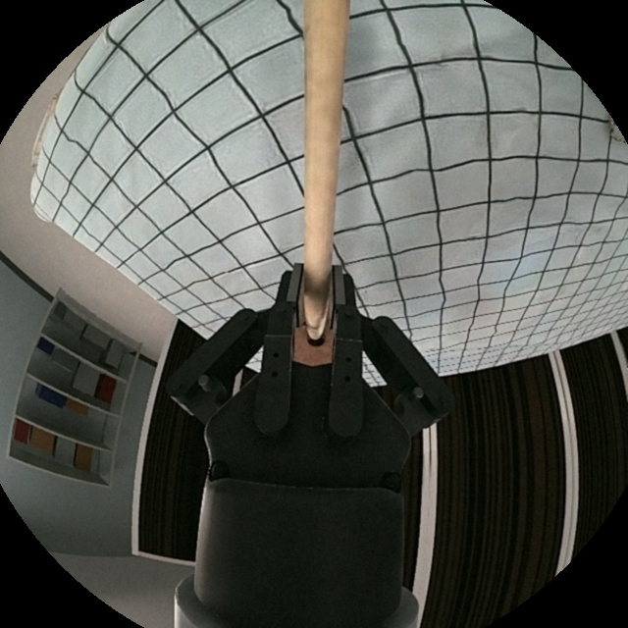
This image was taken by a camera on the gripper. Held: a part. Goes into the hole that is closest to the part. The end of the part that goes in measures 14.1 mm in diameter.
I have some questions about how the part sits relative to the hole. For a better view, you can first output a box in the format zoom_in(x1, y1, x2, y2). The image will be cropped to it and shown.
zoom_in(270, 260, 370, 360)
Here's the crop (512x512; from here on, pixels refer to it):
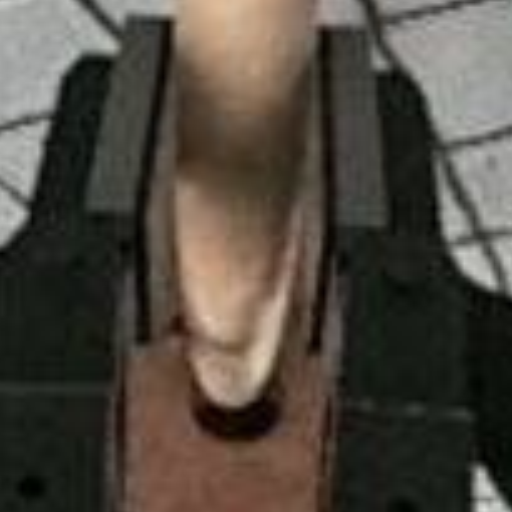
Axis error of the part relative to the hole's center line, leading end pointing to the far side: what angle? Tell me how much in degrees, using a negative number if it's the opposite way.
-4
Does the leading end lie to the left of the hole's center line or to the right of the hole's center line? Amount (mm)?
Left, 0.7 mm
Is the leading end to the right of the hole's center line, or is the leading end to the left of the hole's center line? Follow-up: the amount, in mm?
Left, 0.7 mm
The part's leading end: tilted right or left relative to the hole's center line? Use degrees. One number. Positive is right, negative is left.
-2
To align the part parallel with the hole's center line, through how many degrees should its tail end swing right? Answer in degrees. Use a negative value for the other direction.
-2
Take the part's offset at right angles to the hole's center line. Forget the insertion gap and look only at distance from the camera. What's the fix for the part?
Move it toward the camera.
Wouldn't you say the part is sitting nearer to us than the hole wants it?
No
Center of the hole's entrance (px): (236, 398)
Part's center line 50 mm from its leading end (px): (240, 190)
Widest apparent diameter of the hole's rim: 99 px
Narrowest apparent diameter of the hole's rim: 87 px
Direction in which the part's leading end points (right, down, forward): [-0.02, 0.59, 0.80]
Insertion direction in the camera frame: [0.01, 0.54, 0.84]
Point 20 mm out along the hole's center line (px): (236, 341)
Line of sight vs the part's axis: 32 degrees
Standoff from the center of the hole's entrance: 2.4 mm
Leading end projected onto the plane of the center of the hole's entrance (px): (232, 386)
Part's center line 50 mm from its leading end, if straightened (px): (229, 210)
